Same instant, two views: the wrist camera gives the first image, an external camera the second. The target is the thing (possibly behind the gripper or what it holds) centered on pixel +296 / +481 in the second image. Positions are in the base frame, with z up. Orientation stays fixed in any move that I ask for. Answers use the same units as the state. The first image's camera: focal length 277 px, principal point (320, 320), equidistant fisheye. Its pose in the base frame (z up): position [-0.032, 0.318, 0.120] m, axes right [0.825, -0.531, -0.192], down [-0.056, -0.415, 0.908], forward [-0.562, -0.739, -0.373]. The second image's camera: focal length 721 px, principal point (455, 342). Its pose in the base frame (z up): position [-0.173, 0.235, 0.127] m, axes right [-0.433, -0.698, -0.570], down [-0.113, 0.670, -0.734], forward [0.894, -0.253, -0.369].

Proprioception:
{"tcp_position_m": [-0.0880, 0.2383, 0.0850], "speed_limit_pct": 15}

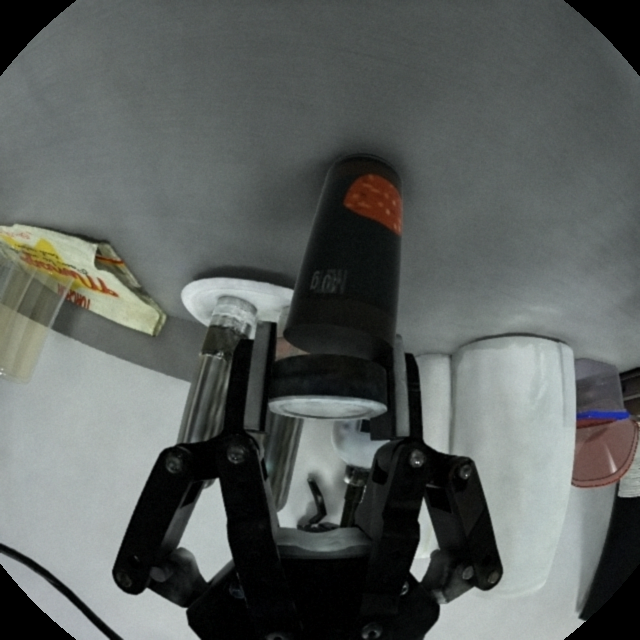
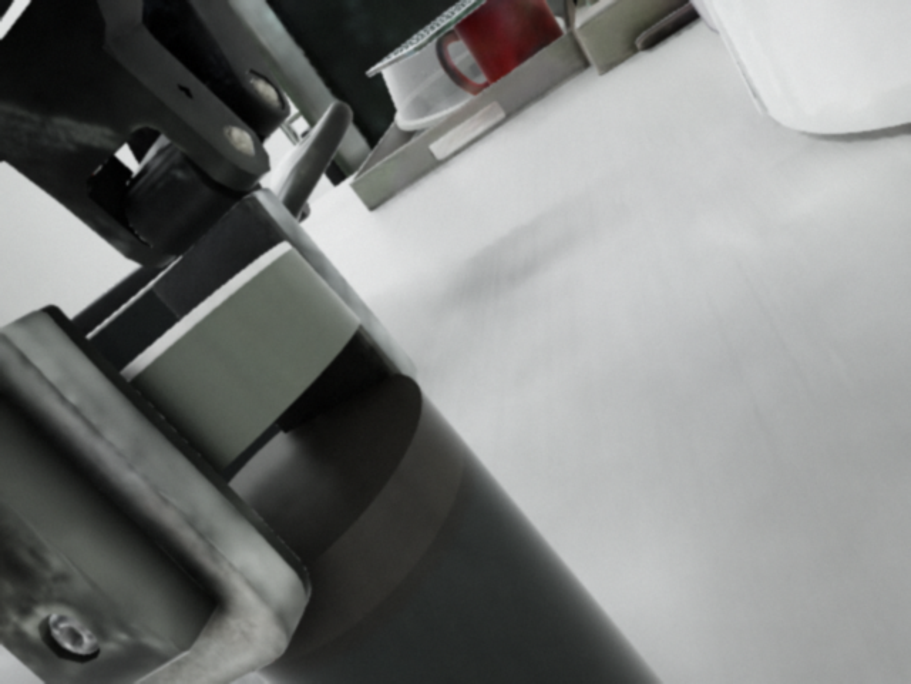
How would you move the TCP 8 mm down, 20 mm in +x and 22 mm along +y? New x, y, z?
[-0.0680, 0.2603, 0.0770]
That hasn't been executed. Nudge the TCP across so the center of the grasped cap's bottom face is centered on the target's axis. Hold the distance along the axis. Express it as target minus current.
[0.0015, -0.0008, 0.0000]
